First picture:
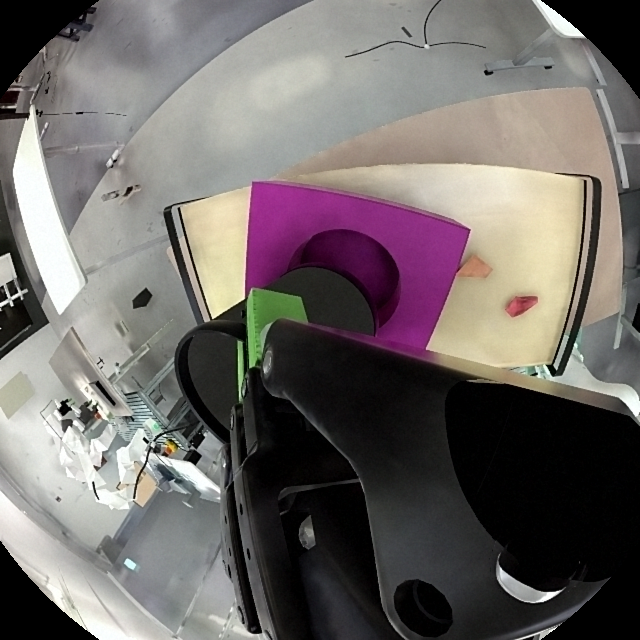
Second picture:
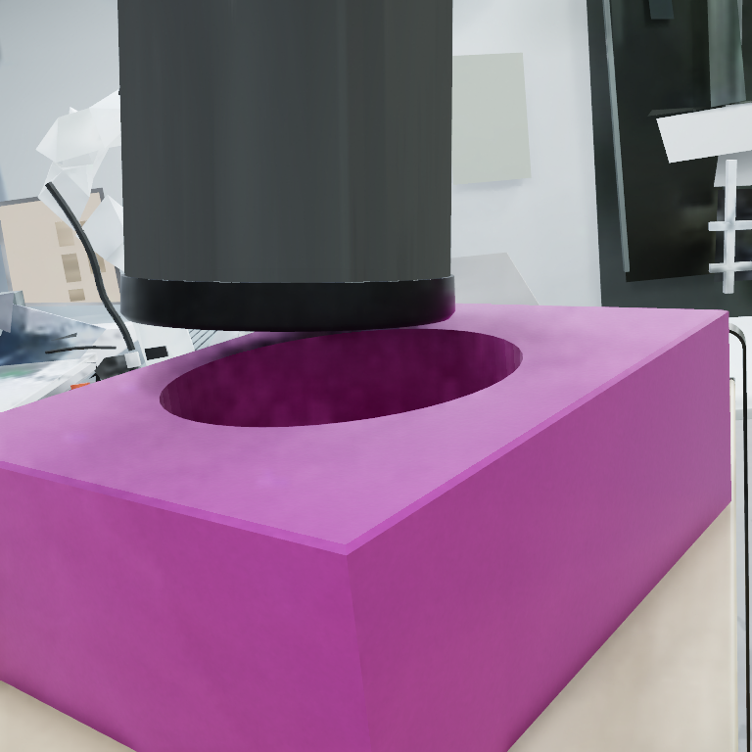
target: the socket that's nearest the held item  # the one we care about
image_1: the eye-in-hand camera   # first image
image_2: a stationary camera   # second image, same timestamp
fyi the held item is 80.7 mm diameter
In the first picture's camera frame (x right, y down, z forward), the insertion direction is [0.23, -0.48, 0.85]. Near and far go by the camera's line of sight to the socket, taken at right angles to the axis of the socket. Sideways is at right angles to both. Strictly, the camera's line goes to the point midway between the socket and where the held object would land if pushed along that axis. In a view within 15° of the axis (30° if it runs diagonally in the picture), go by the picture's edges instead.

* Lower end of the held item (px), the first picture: (321, 318)
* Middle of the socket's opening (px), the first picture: (341, 287)
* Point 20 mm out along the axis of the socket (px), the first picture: (336, 299)
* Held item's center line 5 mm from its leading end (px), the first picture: (319, 321)
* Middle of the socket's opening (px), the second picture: (341, 369)
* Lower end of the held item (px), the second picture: (290, 315)
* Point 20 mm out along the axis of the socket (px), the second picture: (330, 282)
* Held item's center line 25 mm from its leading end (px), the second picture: (289, 211)
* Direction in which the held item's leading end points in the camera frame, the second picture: [-0.01, 0.99, 0.15]
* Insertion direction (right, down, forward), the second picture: [0.11, 0.96, 0.25]
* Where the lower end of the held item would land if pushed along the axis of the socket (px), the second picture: (296, 355)
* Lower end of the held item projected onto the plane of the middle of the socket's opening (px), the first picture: (325, 311)

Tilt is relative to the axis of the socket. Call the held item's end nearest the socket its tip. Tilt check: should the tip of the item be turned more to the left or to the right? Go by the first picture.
left

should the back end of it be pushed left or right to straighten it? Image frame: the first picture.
right

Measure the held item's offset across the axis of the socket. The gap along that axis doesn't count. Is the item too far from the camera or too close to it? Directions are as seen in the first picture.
Too far from the camera, by 23.2 mm.

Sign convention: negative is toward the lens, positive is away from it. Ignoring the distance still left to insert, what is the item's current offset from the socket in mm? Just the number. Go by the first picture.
23.2

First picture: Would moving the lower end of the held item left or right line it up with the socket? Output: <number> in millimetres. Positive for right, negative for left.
+3.7
